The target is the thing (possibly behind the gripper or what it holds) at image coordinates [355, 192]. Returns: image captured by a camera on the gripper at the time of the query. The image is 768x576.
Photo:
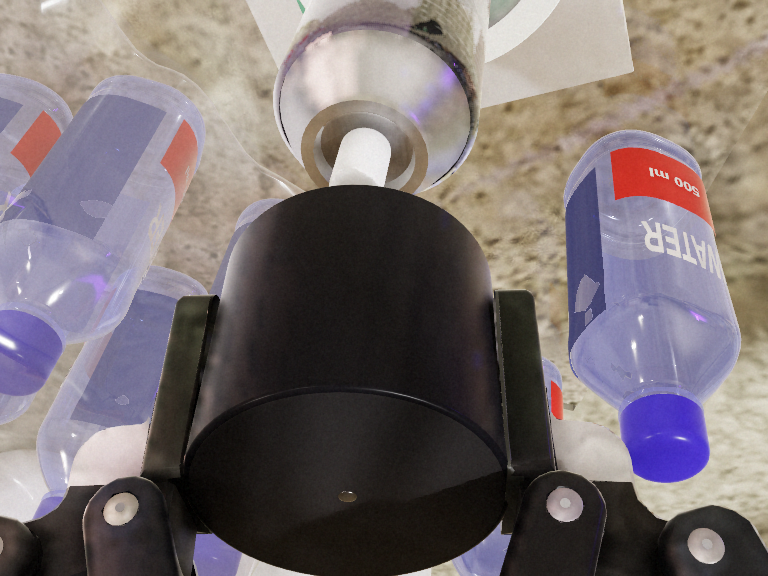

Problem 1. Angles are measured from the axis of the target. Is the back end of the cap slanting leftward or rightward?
It slants rightward.

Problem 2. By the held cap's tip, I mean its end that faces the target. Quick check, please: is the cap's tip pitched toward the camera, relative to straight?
No

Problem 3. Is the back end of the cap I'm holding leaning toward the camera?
Yes.

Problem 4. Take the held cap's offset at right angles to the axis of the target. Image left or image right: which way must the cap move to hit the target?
Image left

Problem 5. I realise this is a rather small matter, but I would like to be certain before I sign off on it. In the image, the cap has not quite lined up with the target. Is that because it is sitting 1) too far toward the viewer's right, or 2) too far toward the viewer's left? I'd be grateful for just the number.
1
